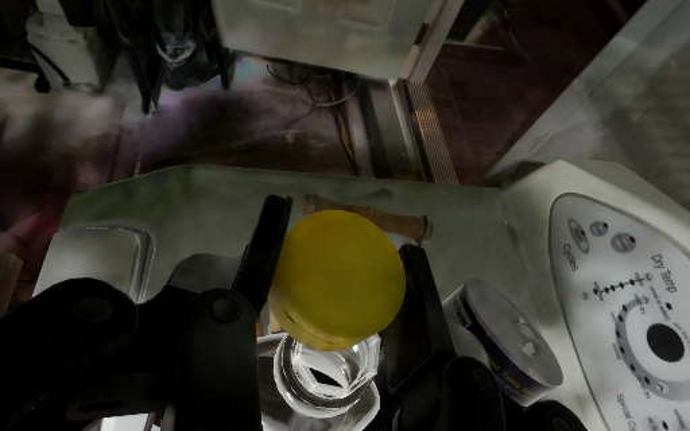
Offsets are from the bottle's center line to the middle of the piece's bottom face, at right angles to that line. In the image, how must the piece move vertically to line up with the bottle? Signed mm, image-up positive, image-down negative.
-10.3 mm

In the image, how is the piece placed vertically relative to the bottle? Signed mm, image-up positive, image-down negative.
+10.3 mm

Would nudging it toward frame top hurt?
Yes

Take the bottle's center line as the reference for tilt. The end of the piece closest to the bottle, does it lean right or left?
It leans left.

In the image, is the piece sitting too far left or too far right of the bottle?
Left
